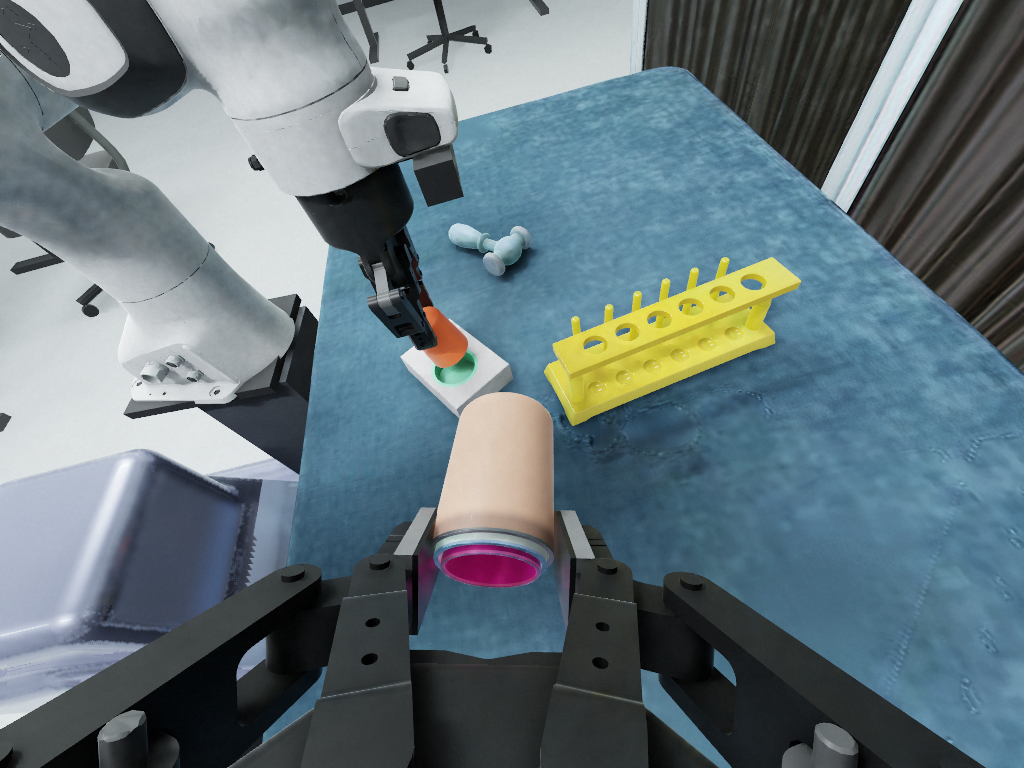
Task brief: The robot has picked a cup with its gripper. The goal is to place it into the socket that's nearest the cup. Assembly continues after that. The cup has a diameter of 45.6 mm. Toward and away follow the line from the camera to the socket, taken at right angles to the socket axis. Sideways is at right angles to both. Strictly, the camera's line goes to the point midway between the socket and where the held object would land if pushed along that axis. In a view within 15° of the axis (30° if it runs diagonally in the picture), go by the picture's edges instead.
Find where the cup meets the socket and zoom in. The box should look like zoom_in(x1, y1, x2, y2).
zoom_in(410, 310, 510, 410)
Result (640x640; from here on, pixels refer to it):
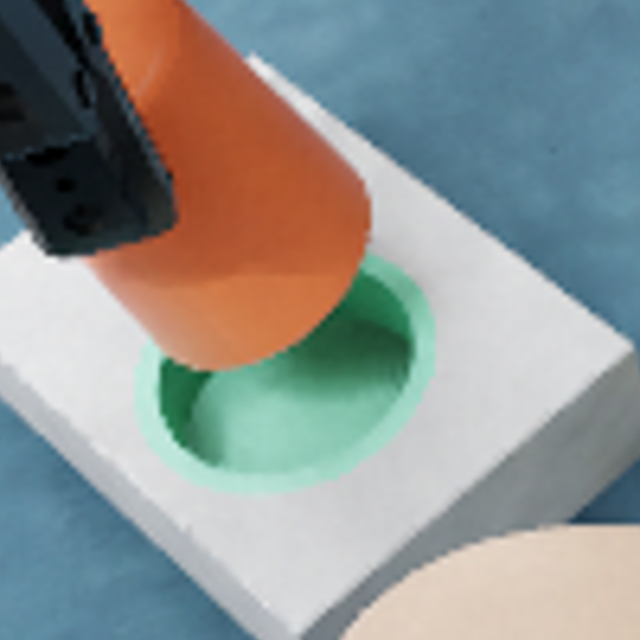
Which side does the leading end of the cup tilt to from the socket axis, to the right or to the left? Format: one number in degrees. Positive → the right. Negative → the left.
14.4
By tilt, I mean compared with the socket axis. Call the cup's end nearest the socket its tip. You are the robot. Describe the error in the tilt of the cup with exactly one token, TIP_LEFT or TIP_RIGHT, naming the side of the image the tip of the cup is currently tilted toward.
TIP_RIGHT
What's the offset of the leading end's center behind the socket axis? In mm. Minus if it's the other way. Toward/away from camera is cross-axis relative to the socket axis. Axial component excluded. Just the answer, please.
10.1
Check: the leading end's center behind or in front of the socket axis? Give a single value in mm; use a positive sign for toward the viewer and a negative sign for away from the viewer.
-10.1
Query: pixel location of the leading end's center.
(256,256)
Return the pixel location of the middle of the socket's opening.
(284,365)
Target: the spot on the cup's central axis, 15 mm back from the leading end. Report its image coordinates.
(209,208)
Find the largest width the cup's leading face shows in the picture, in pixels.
267
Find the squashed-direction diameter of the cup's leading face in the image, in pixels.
179
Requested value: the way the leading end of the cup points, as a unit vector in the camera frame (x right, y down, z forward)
[0.41, 0.48, 0.77]
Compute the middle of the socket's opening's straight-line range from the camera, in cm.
47.6 cm
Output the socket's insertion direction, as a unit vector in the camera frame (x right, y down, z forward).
[0.17, 0.56, 0.81]
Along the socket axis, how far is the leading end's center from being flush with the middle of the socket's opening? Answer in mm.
17.1 mm
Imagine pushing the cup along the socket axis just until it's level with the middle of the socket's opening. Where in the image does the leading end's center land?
(284,317)
